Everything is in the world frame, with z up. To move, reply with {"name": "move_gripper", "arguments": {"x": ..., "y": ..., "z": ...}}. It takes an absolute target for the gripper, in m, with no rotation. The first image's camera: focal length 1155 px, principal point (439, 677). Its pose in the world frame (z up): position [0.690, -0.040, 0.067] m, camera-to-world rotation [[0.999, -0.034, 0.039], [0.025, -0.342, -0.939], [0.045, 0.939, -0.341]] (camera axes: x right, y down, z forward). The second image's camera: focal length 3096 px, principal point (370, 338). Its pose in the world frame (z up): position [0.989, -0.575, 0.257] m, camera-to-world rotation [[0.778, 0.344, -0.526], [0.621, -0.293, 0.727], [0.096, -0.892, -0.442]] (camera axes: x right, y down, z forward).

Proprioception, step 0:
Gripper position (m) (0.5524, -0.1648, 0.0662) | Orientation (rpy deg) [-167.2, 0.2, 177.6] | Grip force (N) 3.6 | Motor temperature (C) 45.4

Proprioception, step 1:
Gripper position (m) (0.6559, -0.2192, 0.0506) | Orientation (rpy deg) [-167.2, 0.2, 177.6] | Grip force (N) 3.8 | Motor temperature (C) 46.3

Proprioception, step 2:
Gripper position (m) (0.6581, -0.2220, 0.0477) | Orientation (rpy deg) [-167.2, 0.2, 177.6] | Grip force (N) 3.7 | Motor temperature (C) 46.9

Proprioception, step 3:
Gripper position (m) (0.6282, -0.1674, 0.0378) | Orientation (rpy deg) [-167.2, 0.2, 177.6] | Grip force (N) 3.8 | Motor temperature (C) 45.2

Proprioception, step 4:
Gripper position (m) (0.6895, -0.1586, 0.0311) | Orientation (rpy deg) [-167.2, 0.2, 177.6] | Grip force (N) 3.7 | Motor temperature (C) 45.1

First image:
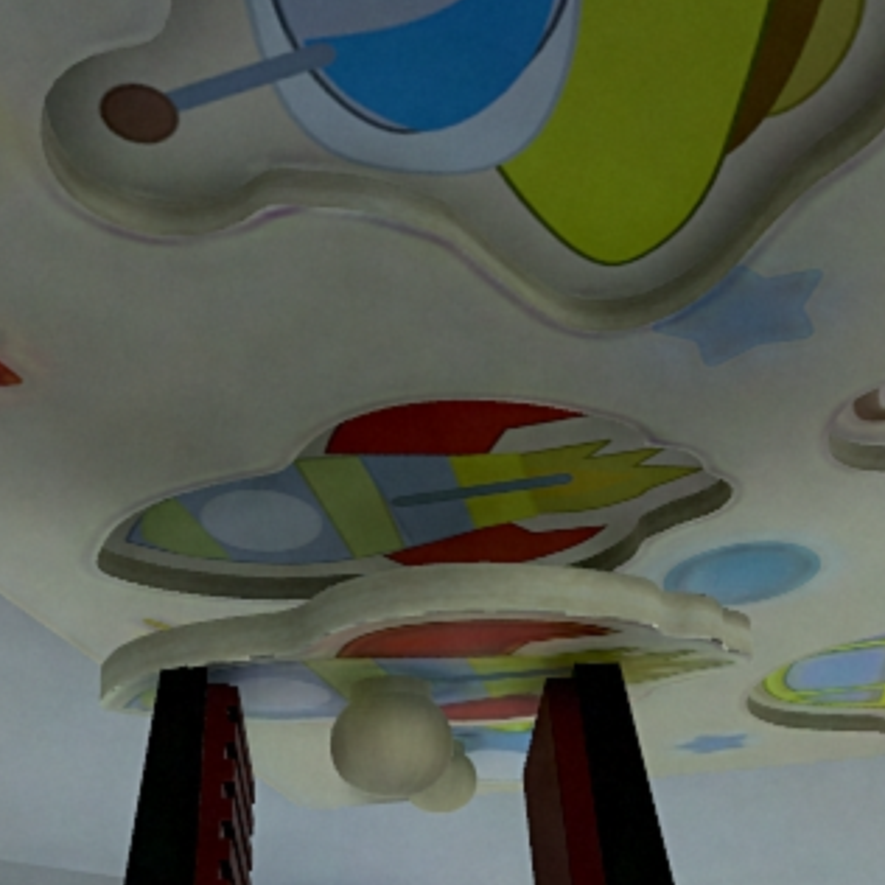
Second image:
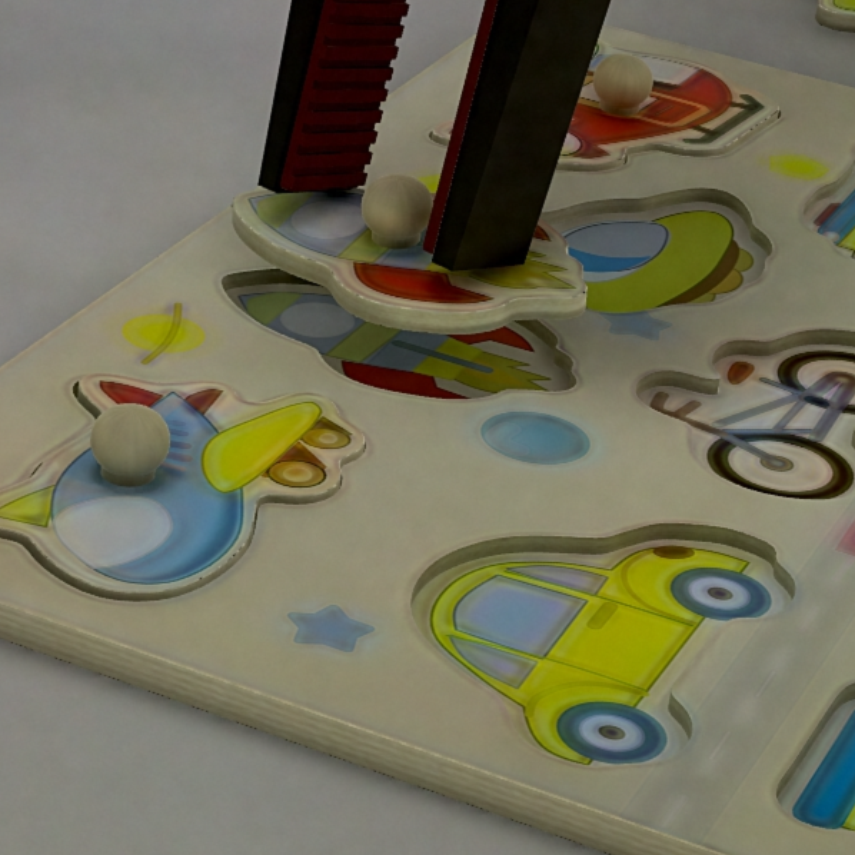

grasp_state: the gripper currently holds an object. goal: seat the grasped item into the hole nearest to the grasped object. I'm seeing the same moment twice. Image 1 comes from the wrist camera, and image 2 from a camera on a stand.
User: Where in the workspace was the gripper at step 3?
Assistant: (0.6282, -0.1674, 0.0378)

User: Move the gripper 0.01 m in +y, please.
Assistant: {"name": "move_gripper", "arguments": {"x": 0.6895, "y": -0.1486, "z": 0.0311}}

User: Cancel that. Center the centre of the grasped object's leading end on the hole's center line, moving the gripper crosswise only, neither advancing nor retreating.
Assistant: {"name": "move_gripper", "arguments": {"x": 0.6889, "y": -0.1586, "z": 0.0311}}
